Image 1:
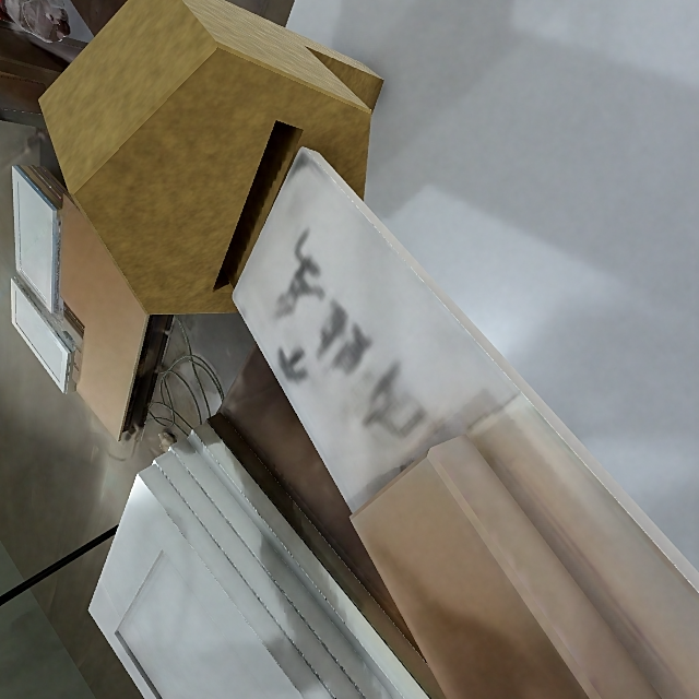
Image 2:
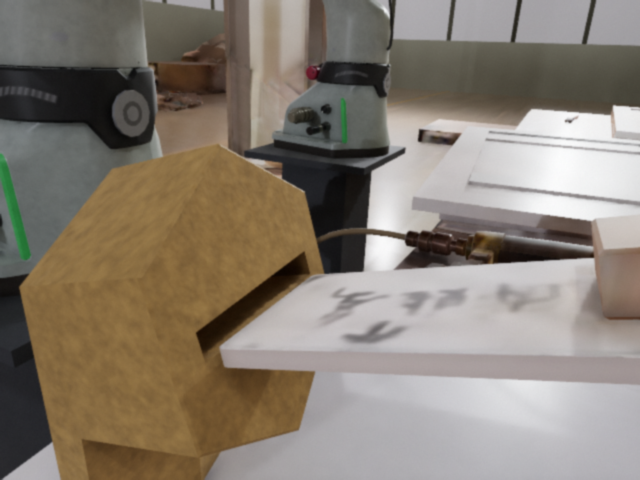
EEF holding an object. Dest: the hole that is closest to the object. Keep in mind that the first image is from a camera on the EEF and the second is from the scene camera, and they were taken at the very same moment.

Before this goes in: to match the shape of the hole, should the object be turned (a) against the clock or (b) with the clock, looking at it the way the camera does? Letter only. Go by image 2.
a
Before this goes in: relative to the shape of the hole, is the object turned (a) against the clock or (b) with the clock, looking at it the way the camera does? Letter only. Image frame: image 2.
b
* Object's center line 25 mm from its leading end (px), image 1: [303, 281]
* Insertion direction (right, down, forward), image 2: [-0.88, 0.09, 0.47]
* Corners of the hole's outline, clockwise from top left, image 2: [195, 332], [304, 250], [310, 273], [205, 364]
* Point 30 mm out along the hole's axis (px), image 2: [349, 294]
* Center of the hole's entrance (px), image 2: [263, 297]
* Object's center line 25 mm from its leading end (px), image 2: [346, 312]
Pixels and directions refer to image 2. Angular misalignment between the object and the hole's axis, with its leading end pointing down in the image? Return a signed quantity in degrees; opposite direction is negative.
0
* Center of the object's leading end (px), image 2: [273, 313]
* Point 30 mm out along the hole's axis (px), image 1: [292, 284]
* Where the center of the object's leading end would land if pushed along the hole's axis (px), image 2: [266, 313]
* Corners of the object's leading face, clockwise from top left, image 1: [301, 144], [315, 149], [243, 295], [230, 295]
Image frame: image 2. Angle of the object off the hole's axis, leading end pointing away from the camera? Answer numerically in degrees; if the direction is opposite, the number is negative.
-1
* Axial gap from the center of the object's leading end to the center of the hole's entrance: 2.9 mm
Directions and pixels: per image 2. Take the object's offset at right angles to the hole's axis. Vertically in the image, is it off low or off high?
Low
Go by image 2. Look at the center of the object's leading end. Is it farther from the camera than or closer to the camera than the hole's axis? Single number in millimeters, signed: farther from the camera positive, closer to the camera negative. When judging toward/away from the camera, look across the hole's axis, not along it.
+1.3
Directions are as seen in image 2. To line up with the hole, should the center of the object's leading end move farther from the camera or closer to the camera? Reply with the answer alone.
Closer
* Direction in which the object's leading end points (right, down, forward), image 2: [-0.88, 0.08, 0.46]
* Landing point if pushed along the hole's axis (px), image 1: [265, 224]
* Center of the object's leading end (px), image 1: [268, 229]
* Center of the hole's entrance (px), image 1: [252, 220]
